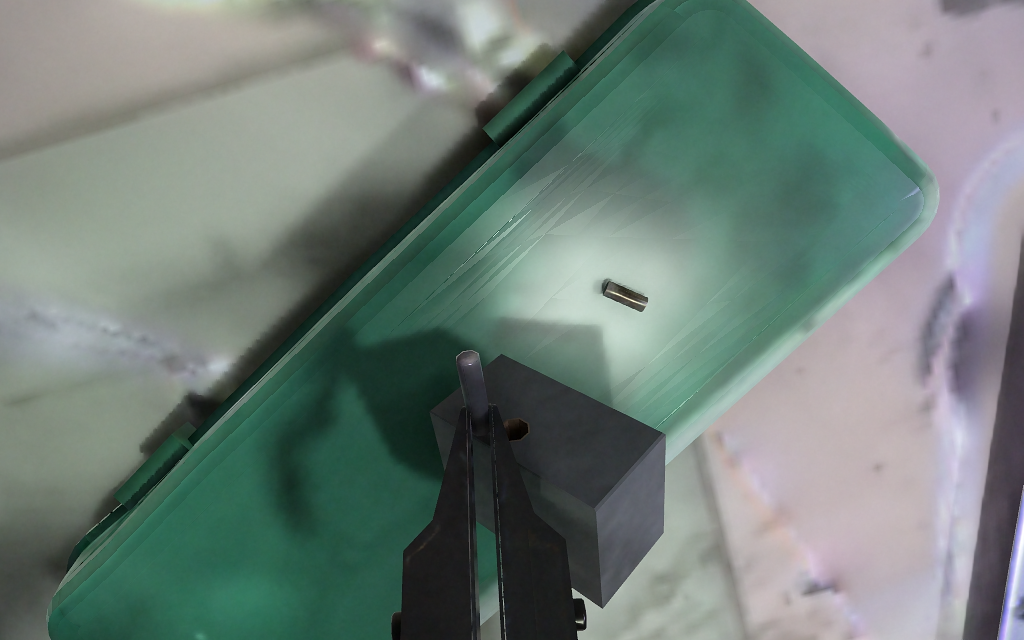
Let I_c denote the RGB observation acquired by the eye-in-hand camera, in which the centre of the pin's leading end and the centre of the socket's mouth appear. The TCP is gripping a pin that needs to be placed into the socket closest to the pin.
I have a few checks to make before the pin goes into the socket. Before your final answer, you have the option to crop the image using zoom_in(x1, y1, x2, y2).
zoom_in(420, 340, 580, 500)
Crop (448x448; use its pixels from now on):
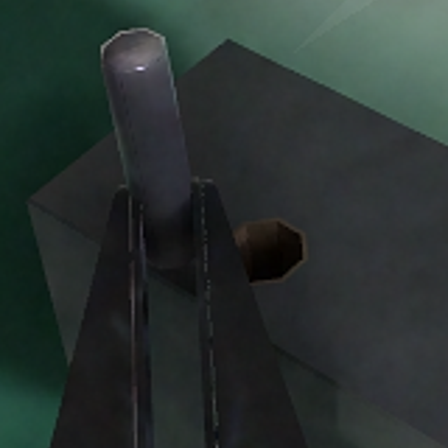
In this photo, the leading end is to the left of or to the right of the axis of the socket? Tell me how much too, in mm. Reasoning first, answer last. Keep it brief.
Leading end at (173, 248), socket at (262, 251)
Gap along the axis ≈ 4.2 mm
Pushed straight in, it lands at (180, 287)
Its miss has a component of 86.9 px left
Scale that way ≈ 12.94 px/mm
Offset = 86.9 / 12.94 = 6.7 mm
So: left, 6.7 mm
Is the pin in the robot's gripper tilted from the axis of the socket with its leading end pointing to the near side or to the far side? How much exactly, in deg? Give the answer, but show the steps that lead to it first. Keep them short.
If it were straight, the pin would be seen about 45° from end-on
It's seen about 45° from end-on
Its rear end leans 45 - 45 = 0°
So: 0°
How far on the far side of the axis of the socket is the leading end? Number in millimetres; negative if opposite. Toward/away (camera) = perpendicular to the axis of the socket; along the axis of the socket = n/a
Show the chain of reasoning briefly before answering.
Leading end at (173, 248), socket at (262, 251)
Gap along the axis ≈ 4.2 mm
Pushed straight in, it lands at (180, 287)
Its miss has a component of 20.0 px to the near side
Scale that way ≈ 9.37 px/mm
Offset = 20.0 / 9.37 = 2.1 mm
So: -2.1
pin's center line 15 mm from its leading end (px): (142, 100)
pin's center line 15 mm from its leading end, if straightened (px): (143, 99)
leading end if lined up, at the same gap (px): (256, 212)
